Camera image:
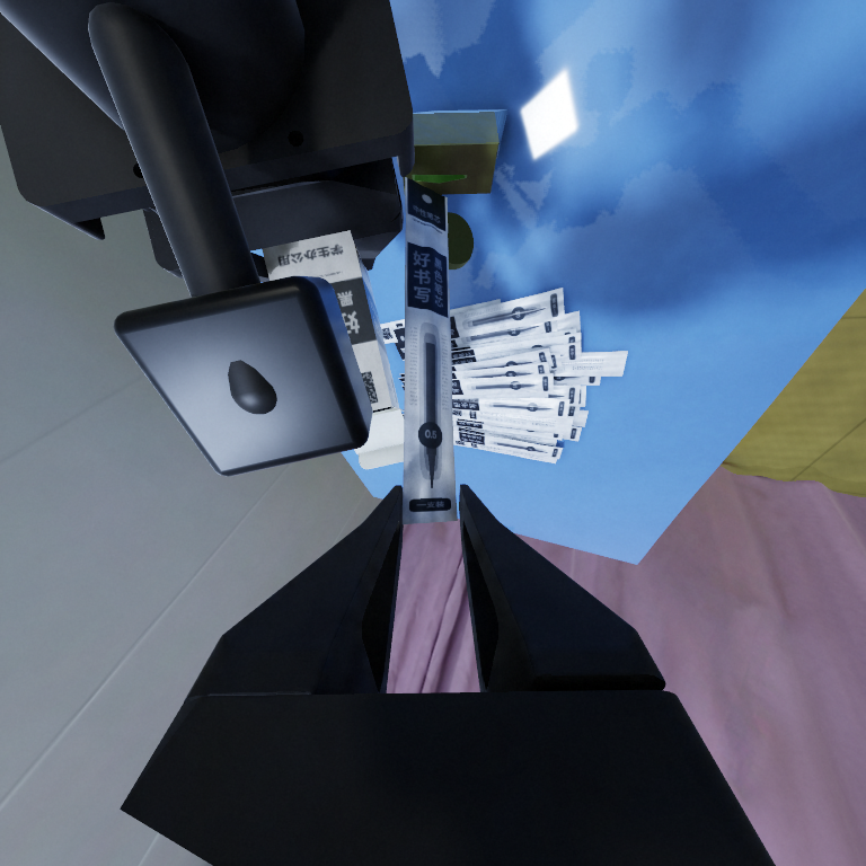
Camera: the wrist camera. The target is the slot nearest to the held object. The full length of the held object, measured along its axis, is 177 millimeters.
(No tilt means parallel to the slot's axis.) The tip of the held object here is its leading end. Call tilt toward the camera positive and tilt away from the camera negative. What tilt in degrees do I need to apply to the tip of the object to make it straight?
-6°
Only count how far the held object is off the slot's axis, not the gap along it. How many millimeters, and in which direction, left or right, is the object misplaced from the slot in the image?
7.3 mm, left
